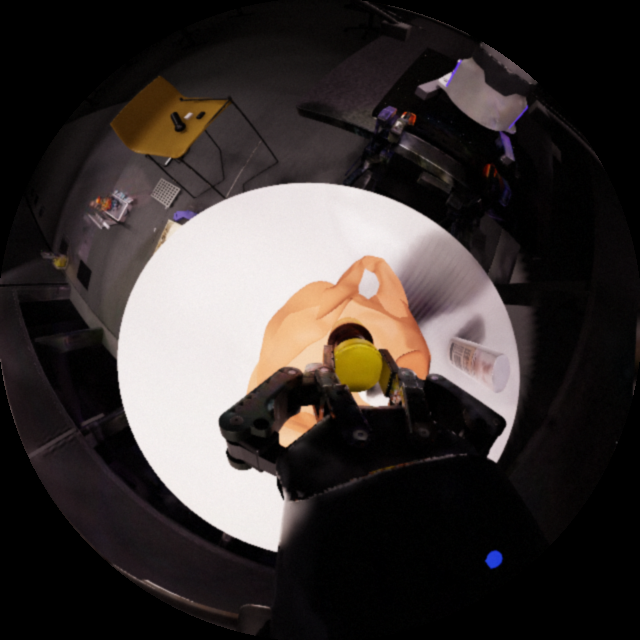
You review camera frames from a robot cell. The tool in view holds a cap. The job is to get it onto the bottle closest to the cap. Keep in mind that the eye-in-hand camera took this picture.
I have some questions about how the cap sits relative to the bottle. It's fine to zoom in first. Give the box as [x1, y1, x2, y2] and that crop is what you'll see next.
[300, 330, 400, 430]
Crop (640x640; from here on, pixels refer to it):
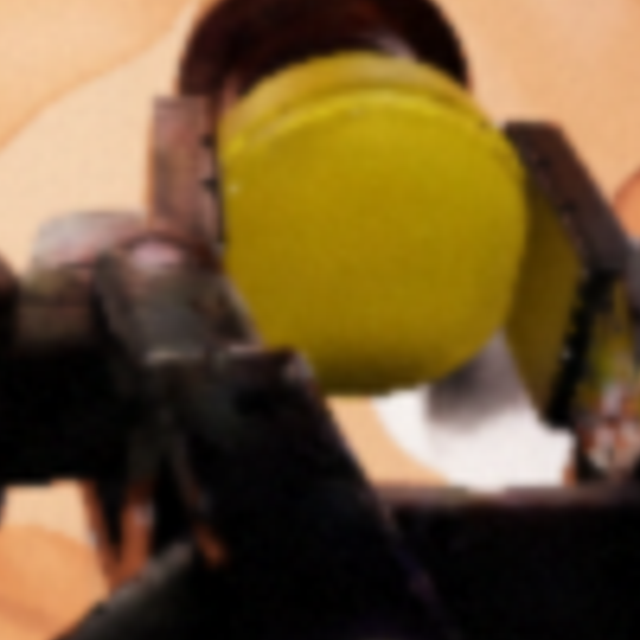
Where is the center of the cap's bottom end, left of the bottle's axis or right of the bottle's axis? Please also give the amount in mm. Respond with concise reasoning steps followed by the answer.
Leading end at x=352, y=207, bottle at x=331, y=141
Gap along the axis ≈ 35.2 mm
Pushed straight on, it lands at x=336, y=141
Its miss has a component of 5.0 px right
Scale that way ≈ 6.82 px/mm
Offset = 5.0 / 6.82 = 0.7 mm
Answer: Right, 0.7 mm
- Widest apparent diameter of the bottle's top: 215 px
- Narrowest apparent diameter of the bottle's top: 207 px
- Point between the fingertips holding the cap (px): x=347, y=182
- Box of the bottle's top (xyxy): [224, 35, 437, 243]
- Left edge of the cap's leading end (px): x=188, y=211
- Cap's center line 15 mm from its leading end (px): x=369, y=265
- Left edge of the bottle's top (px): x=223, y=140
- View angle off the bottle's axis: 14°
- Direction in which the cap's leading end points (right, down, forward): [0.01, -0.26, 0.97]
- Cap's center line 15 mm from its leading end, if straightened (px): x=360, y=244
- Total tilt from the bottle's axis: 11°
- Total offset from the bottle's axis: 0.7 mm
